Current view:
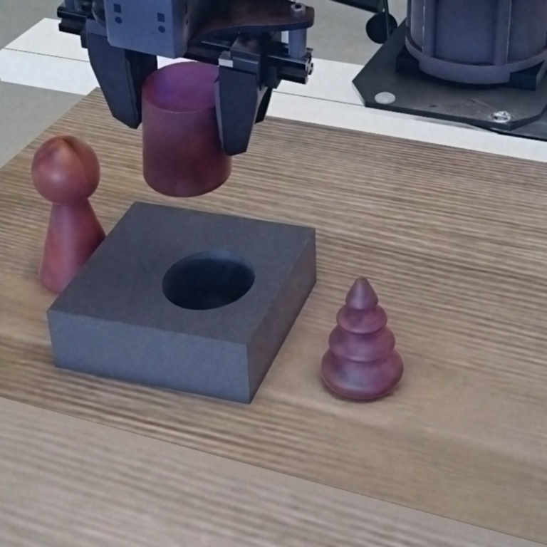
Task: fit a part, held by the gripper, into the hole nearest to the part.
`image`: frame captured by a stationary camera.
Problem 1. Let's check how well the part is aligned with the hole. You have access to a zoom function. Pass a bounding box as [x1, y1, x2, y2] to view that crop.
[70, 20, 410, 360]
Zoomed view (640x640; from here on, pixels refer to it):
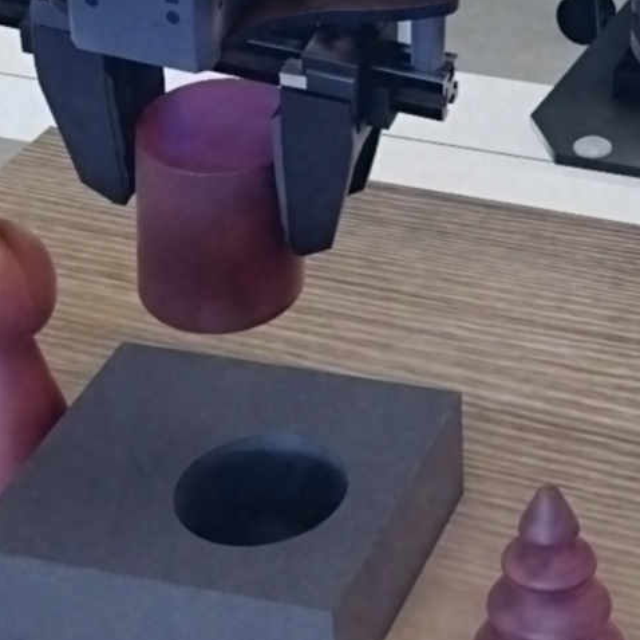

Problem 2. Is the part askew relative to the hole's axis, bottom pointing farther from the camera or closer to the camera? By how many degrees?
3° farther

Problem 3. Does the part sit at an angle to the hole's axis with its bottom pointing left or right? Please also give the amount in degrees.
5° left

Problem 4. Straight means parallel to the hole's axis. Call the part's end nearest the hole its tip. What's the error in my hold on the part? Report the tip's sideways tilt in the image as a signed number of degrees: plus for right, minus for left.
-5°

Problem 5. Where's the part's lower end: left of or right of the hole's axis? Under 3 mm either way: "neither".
Left

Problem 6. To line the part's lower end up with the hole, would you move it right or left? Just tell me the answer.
Right

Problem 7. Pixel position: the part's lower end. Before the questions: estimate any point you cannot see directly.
(221, 283)

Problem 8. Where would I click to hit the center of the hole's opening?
(261, 488)

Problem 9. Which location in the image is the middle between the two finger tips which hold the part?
(226, 199)

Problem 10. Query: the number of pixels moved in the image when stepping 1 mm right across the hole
4.3

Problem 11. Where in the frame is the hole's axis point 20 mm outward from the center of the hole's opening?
(255, 415)

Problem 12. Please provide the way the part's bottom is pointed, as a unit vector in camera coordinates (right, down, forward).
[-0.05, 0.79, 0.60]

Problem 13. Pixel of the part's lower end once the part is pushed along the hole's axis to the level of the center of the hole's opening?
(238, 491)

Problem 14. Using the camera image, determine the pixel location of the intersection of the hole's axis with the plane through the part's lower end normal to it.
(245, 280)
